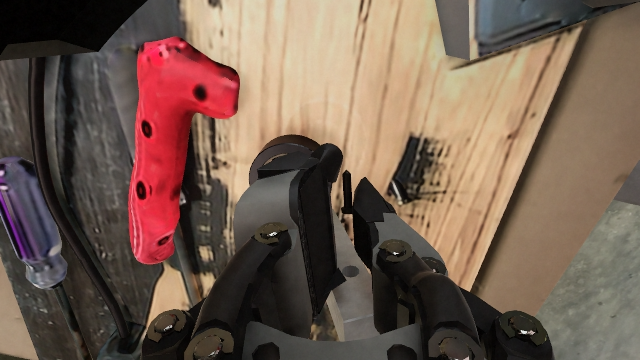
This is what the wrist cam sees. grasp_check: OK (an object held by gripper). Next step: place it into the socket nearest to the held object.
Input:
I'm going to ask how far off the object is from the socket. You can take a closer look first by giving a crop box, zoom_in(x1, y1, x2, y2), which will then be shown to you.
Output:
zoom_in(260, 100, 440, 280)
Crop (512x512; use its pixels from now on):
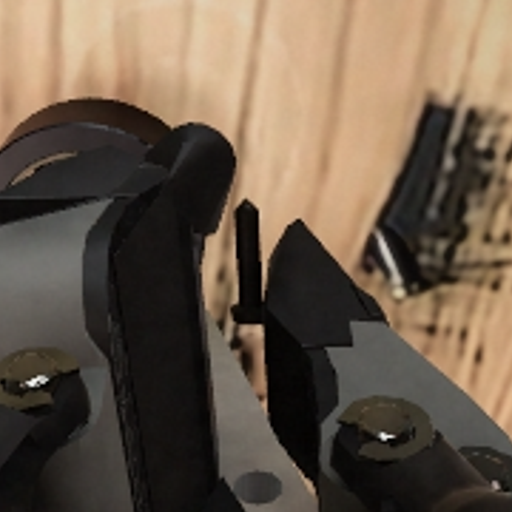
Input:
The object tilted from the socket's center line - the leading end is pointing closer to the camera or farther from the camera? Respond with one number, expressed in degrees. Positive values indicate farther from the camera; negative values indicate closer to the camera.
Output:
-10
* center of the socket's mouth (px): [257, 487]
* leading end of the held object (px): [252, 319]
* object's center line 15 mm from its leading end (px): [247, 223]
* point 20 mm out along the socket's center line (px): [251, 386]
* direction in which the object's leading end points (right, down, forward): [0.07, 0.97, 0.24]
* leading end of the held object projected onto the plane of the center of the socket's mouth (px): [261, 487]
